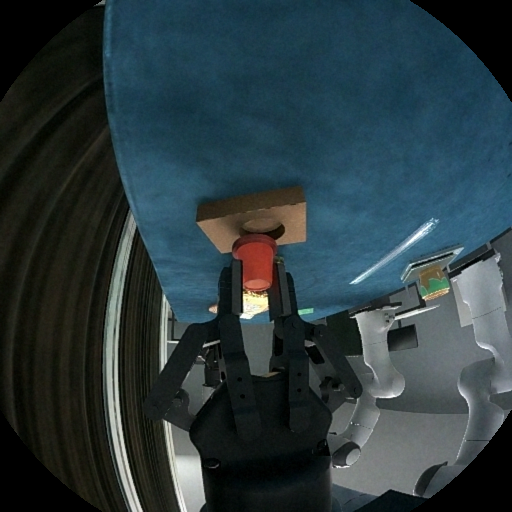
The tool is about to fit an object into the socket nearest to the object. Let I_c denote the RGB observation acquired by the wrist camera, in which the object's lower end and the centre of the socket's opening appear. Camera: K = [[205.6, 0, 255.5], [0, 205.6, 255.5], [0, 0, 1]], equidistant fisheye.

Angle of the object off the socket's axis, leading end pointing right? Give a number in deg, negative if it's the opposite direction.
-1
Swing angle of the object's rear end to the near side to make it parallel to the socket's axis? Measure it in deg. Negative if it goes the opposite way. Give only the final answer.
-6
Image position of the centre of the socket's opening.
(262, 232)
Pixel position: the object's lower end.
(254, 247)
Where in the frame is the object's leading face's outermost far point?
(255, 258)
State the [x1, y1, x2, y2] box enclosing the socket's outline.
[238, 218, 285, 243]
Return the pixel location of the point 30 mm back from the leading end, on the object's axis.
(256, 284)
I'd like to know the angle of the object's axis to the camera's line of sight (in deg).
56°
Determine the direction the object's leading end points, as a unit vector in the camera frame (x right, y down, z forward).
[-0.06, -0.85, 0.52]
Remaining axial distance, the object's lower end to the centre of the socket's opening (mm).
12.8 mm
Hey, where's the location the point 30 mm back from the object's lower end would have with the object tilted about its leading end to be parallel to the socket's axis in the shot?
(256, 286)
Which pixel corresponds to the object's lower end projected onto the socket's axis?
(263, 246)
